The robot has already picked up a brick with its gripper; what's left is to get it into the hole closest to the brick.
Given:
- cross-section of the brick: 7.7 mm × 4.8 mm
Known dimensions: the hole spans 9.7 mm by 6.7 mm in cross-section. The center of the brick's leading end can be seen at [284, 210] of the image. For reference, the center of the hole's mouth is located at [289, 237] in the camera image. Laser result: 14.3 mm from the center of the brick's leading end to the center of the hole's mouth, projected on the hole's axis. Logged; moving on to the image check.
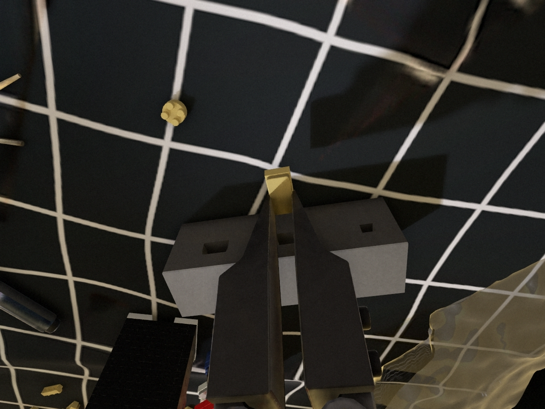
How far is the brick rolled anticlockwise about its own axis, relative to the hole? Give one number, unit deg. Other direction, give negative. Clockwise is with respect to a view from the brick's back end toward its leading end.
0
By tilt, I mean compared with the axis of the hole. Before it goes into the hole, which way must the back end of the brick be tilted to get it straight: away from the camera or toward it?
The back end must be tilted 9° away from the camera.
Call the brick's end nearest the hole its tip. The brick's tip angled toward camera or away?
away
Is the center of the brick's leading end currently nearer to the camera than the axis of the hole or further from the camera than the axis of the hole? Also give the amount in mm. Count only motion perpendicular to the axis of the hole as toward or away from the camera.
3.2 mm nearer
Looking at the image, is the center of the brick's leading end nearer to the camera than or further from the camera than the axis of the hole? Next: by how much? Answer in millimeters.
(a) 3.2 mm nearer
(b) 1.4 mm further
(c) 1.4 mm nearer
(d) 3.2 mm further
a
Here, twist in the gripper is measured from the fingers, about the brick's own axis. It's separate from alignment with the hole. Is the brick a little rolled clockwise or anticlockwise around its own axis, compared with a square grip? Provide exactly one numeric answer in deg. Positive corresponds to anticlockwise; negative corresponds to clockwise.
+2
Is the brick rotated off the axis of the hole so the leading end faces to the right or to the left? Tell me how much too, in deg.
2° right
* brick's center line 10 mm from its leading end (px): [280, 186]
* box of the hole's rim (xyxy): [276, 230, 303, 245]
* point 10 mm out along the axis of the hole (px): [286, 215]
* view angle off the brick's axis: 48°
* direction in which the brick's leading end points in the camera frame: [0.18, 0.74, 0.65]
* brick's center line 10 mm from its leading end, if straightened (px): [280, 183]
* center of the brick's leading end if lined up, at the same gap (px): [284, 204]
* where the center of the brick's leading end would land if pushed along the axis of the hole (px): [290, 243]
